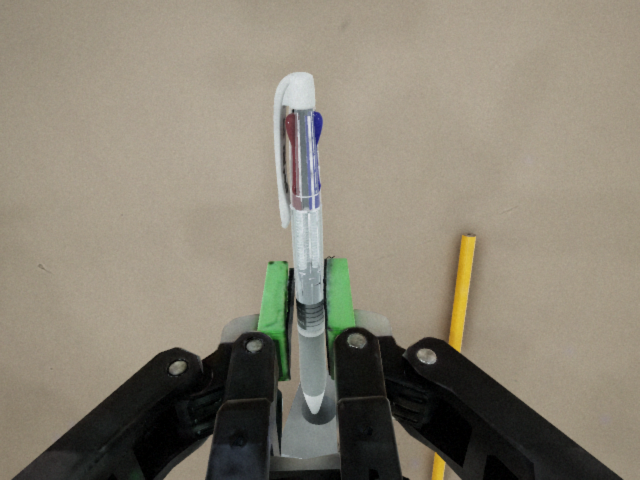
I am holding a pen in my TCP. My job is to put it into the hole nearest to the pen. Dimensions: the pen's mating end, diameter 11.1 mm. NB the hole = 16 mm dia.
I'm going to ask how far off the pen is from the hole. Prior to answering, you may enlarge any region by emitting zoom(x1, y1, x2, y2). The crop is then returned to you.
zoom(240, 350, 340, 450)
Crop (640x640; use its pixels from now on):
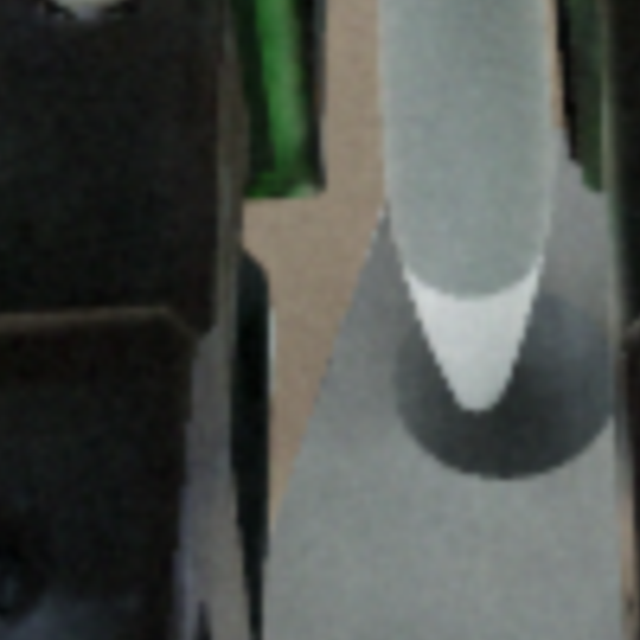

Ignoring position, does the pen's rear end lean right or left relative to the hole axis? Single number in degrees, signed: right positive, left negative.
-1

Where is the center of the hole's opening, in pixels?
(505, 378)

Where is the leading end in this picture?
(477, 391)

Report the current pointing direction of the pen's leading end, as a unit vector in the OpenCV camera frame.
[0.02, 0.85, 0.52]

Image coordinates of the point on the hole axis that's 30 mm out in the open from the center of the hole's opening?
(502, 82)

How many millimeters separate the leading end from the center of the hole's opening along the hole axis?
1 mm

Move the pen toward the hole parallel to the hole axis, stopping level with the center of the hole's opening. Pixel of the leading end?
(478, 400)

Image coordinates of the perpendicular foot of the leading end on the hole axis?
(505, 369)

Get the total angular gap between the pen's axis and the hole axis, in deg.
1 deg
